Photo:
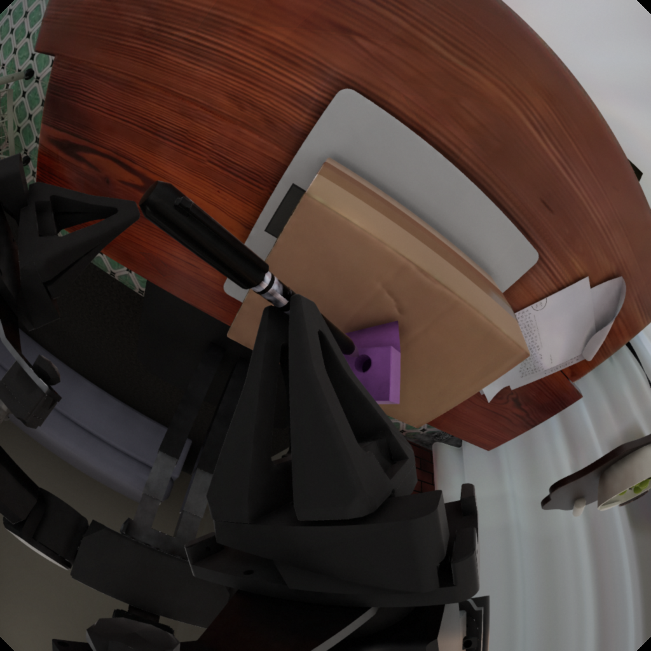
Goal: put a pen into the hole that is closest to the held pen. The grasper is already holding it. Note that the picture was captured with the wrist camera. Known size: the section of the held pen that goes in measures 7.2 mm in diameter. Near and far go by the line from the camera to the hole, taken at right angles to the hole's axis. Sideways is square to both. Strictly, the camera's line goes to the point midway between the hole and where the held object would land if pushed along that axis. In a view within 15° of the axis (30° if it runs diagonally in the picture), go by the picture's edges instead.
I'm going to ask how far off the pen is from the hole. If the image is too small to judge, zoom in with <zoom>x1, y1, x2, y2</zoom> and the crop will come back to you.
<zoom>310, 310, 410, 410</zoom>
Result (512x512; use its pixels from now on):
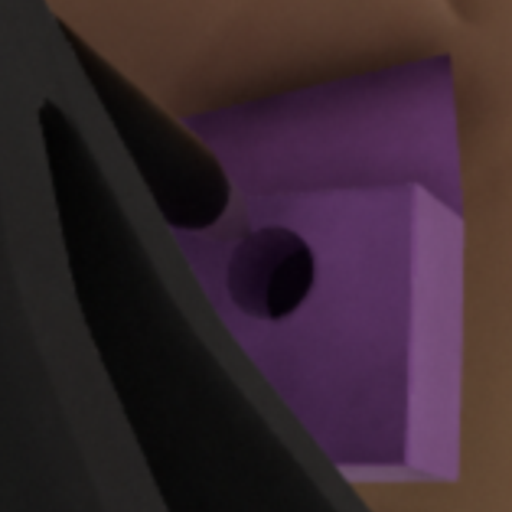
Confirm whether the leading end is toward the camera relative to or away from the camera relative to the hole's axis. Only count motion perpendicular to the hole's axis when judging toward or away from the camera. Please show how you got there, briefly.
Leading end at [250, 237], hole at [269, 272]
Gap along the axis ≈ 0.2 mm
Pushed straight in, it lands at [251, 237]
Its miss has a component of 32.4 px away from the camera
Scale that way ≈ 7.76 px/mm
Offset = 32.4 / 7.76 = 4.2 mm
So: Away
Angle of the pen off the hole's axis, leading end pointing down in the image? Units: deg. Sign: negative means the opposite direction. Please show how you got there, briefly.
Leading end at [250, 237]
20 mm back along its center line: [175, 179]
If it were straight, that would be at [171, 193]
The difference has a component of 14.3 px up in the image
At about 9.62 px/mm, that's 14.3 / 9.62 = 1.5 mm
Its tail end leans asin(1.5 / 20) = 4° that way, so its leading end points down in the image
So: 4
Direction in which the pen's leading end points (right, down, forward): [0.48, 0.38, 0.79]
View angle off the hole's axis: 27 deg
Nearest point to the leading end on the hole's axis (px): [268, 272]
